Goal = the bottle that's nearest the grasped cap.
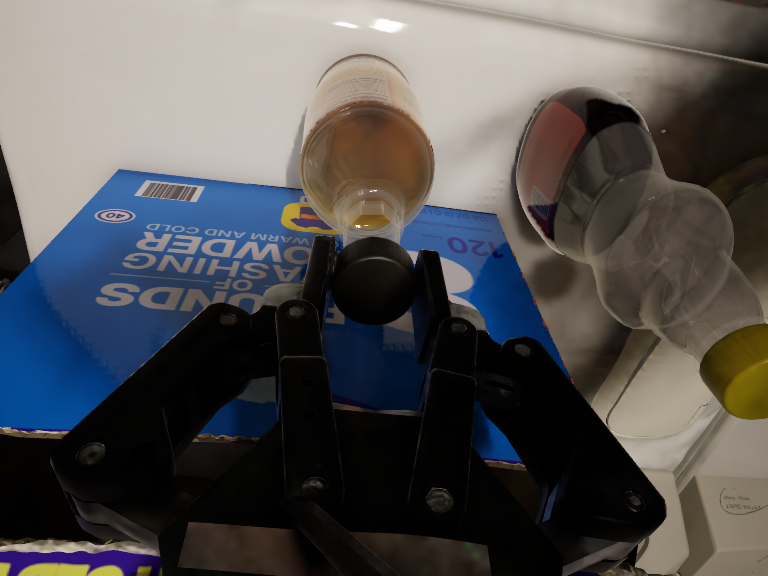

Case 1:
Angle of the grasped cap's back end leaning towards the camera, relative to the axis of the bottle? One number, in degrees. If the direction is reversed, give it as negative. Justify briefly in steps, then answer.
Leading end at x=373, y=273
10 mm back along its center line: x=374, y=287
If it were straight, that would be at x=374, y=289
The difference has a component of 1.5 px nearer to the camera
At about 2.36 px/mm, that's 1.5 / 2.36 = 0.6 mm
Its back end leans asin(0.6 / 10) = 3° that way, so its leading end points further from the camera
So: 3
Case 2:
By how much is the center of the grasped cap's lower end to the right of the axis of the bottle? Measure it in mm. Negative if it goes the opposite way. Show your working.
Leading end at x=373, y=273, bottle at x=371, y=237
Gap along the axis ≈ 26.4 mm
Pushed straight on, it lands at x=371, y=237
Its miss has a component of 0.5 px to the left
Scale that way ≈ 2.48 px/mm
Offset = 0.5 / 2.48 = 0.2 mm
So: -0.2
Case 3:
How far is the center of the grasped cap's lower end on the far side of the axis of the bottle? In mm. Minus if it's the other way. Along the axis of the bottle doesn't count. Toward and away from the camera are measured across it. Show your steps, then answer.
Leading end at x=373, y=273, bottle at x=371, y=237
Gap along the axis ≈ 26.4 mm
Pushed straight on, it lands at x=371, y=237
Its miss has a component of 0.1 px further from the camera
Scale that way ≈ 2.17 px/mm
Offset = 0.1 / 2.17 = 0.0 mm
So: 0.0
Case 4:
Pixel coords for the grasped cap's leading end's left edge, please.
x=331, y=275
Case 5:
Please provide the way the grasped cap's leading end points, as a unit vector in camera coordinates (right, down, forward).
[-0.04, -0.52, 0.85]
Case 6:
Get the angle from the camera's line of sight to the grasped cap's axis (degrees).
30 deg
